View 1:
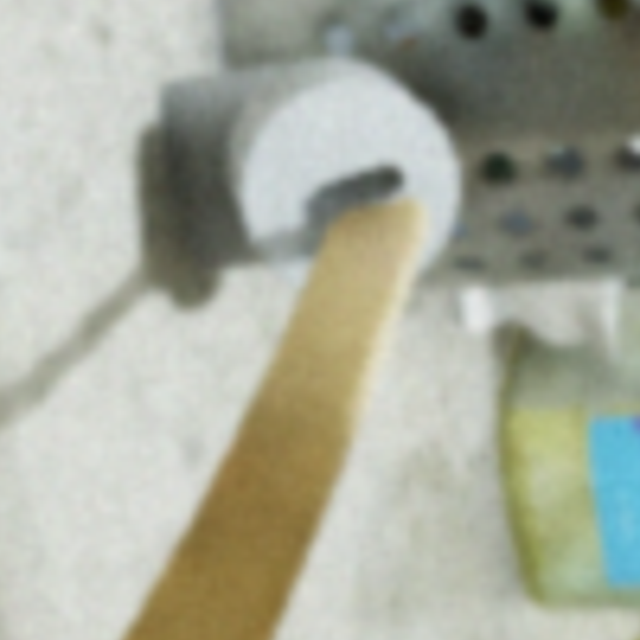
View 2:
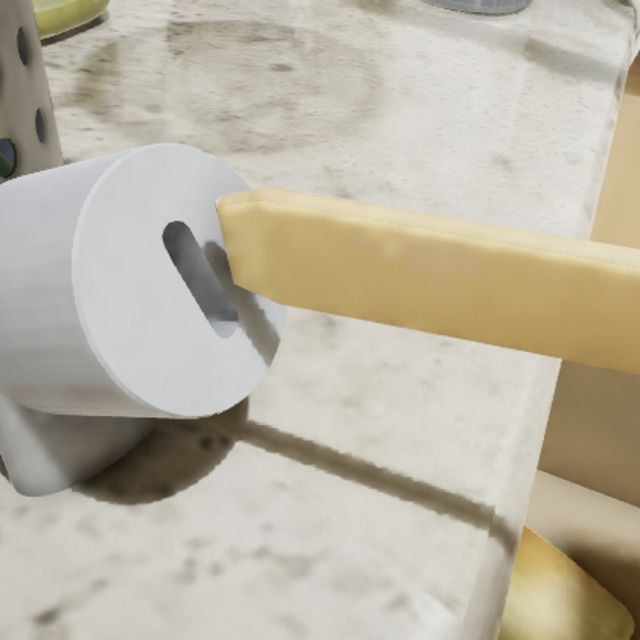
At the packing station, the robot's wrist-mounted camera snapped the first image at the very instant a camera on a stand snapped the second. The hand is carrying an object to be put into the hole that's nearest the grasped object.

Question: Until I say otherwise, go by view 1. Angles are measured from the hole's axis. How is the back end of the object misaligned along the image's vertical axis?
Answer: Tilted down

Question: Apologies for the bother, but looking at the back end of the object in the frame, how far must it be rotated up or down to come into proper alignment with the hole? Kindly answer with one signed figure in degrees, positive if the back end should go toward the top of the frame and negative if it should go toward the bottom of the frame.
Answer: +6°

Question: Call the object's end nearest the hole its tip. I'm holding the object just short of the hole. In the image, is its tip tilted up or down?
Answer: Up

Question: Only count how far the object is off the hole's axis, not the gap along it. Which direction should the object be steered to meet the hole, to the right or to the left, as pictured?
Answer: It should be steered to the left.

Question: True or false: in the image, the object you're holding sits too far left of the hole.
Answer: False

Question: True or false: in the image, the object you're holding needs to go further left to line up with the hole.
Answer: True

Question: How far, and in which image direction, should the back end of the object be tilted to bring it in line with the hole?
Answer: 16° to the right

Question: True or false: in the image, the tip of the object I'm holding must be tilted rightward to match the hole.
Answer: False

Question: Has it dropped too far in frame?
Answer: Yes
